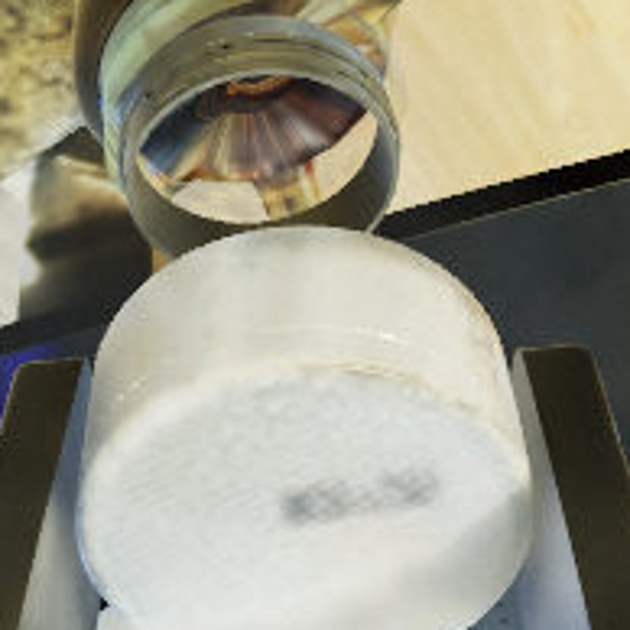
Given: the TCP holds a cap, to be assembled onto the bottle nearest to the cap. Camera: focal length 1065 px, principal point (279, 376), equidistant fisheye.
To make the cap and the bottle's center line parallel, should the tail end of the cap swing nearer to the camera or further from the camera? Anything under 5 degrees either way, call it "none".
Further

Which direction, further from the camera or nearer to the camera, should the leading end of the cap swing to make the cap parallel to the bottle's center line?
Nearer

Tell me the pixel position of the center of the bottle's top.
(263, 183)

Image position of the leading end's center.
(300, 405)

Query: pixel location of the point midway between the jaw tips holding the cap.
(301, 426)

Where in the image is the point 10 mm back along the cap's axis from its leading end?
(303, 475)

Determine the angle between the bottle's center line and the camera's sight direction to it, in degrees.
40

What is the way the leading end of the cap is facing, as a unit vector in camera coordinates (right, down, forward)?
[-0.01, -0.61, 0.79]

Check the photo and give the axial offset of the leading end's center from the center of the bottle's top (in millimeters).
34

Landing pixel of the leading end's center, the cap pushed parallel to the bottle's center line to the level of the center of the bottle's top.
(264, 185)
